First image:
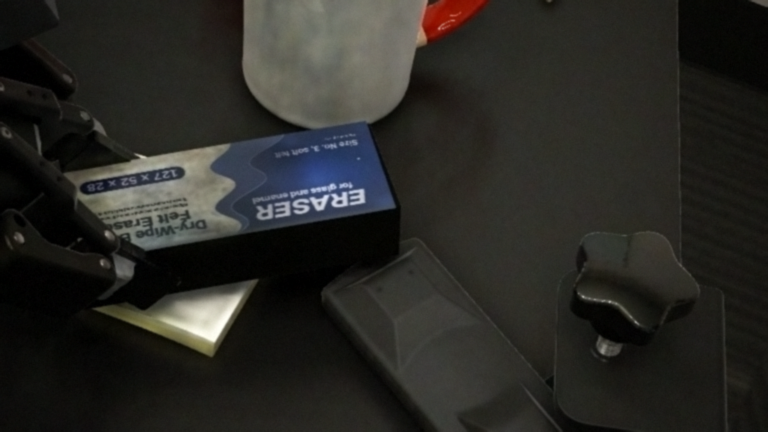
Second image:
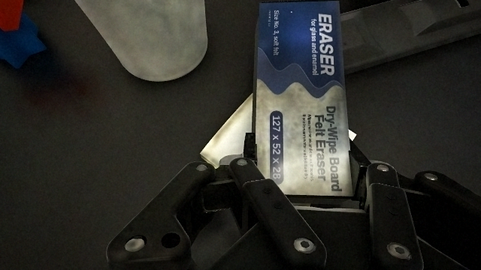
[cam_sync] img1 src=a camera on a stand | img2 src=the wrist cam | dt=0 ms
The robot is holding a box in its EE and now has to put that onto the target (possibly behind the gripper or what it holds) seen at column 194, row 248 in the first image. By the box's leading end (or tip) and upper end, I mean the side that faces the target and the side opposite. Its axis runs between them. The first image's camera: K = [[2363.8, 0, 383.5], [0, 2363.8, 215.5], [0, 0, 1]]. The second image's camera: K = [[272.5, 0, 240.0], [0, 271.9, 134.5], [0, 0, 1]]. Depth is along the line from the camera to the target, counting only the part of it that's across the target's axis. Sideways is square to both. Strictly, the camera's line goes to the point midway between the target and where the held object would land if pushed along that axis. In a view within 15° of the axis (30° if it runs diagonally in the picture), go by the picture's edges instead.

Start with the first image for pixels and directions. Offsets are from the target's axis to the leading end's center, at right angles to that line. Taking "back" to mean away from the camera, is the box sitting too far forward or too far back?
too far back

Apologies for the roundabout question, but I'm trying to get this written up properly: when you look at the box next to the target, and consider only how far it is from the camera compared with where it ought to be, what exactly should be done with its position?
Move it closer to the camera

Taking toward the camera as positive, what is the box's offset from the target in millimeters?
-1 mm

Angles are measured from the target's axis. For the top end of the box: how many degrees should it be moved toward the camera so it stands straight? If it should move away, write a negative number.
+3°

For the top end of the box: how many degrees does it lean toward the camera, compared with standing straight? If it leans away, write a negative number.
-3°

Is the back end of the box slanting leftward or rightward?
It slants leftward.

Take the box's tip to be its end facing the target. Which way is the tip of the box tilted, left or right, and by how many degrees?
Right, 6 degrees

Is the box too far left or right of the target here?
right
